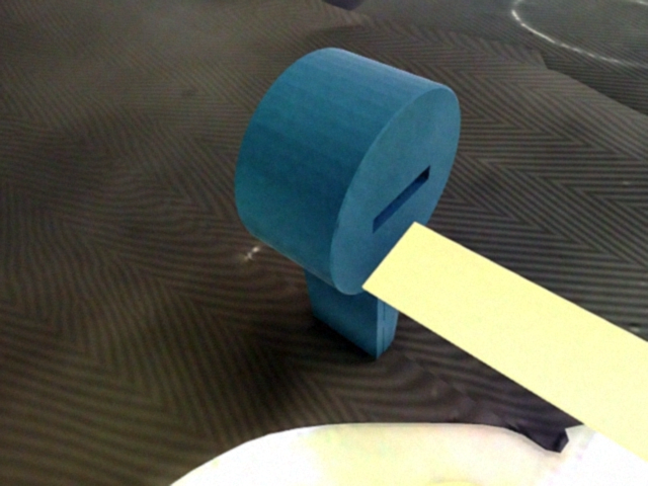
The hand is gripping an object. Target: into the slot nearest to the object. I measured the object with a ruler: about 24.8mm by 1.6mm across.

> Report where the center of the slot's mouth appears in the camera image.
(402, 198)
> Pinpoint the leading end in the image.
(389, 253)
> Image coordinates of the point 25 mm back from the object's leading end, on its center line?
(475, 301)
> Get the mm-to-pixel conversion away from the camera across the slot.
1.3
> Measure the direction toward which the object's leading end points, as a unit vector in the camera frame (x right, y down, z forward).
[-0.79, -0.47, 0.40]
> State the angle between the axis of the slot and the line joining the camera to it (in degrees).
69°
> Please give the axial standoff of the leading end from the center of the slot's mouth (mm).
8 mm
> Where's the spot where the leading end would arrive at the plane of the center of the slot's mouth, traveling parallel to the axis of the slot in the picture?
(365, 240)
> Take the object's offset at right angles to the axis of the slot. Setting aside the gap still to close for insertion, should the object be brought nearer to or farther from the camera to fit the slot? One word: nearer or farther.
farther
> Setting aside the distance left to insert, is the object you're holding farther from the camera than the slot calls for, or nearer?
Nearer
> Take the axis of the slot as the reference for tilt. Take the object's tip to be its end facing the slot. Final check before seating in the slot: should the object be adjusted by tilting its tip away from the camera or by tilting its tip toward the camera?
It should be adjusted by tilting its tip 3° away from the camera.
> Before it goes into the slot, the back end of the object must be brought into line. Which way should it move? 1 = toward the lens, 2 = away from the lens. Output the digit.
1
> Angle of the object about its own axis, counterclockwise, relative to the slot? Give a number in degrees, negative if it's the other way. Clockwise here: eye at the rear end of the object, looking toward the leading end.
6
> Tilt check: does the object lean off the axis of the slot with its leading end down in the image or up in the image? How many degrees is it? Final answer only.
0°
